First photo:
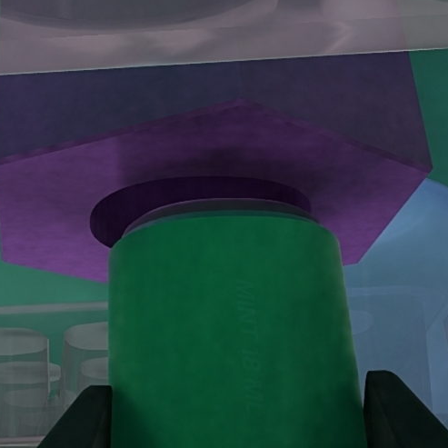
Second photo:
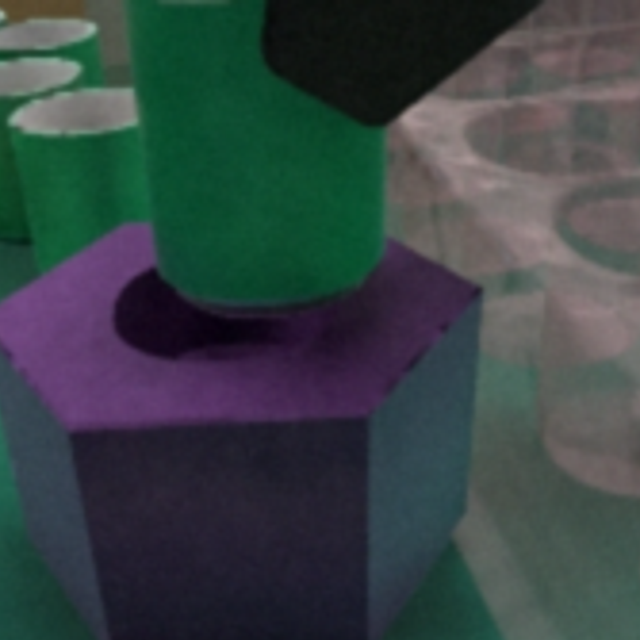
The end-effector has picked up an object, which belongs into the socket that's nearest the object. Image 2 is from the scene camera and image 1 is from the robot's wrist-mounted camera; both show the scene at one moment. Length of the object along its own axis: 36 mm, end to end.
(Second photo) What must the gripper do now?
Shift the object 6.1 mm to the left and 1.9 mm further from the camera. Then push it straight in.
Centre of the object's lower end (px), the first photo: (220, 227)
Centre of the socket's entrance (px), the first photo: (200, 221)
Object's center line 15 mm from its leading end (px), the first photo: (228, 337)
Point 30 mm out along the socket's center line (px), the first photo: (213, 440)
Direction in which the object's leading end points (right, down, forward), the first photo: [-0.04, -0.86, 0.51]
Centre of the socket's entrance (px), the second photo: (224, 301)
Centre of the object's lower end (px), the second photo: (270, 277)
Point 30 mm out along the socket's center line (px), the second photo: (204, 56)
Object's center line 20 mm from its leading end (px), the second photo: (261, 115)
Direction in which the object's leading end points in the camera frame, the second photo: [0.09, 0.77, 0.63]
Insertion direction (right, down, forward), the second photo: [0.08, 0.78, 0.63]
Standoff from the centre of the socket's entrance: 3.6 mm
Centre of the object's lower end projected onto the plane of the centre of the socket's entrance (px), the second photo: (272, 303)
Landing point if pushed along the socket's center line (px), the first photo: (218, 203)
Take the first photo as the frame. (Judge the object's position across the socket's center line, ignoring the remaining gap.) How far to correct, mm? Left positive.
2.8 mm
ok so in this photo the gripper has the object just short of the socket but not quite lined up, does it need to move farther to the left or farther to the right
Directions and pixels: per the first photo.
farther to the left
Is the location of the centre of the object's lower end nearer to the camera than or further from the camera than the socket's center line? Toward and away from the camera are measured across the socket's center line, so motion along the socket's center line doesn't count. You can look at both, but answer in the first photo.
Nearer
